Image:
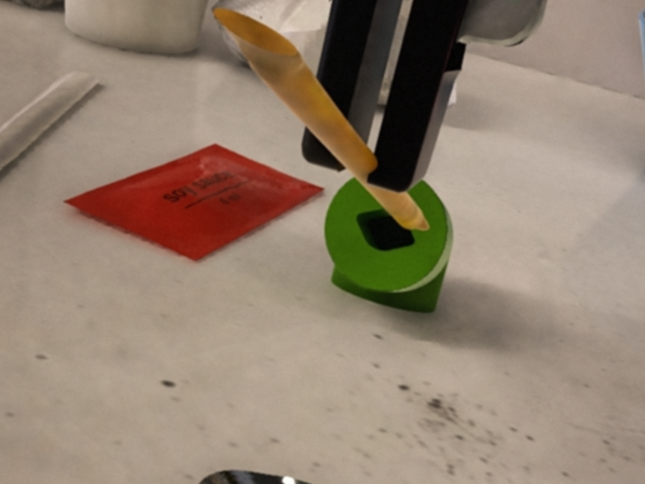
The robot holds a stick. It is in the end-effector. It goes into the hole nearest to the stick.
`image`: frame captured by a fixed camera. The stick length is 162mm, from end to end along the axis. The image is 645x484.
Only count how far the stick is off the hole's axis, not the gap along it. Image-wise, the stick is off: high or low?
High

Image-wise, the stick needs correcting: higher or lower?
Lower

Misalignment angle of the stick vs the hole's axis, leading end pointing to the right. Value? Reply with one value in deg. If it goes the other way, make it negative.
-0.2

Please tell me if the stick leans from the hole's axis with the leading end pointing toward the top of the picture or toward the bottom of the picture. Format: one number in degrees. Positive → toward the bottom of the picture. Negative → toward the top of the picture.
1.9

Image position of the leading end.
(413, 220)

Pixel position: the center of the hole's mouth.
(385, 229)

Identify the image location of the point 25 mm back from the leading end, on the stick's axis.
(402, 208)

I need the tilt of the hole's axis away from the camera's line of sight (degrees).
8.0

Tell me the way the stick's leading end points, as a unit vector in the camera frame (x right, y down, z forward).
[0.08, 0.05, 1.00]

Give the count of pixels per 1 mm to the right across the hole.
3.7

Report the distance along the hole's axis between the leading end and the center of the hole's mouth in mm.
Unclear when looking along the axis: probably 0 to 22 mm. A look from the side would help.

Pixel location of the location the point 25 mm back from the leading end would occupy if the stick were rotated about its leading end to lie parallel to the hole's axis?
(402, 211)

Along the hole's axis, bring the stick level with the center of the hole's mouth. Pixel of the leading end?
(418, 224)
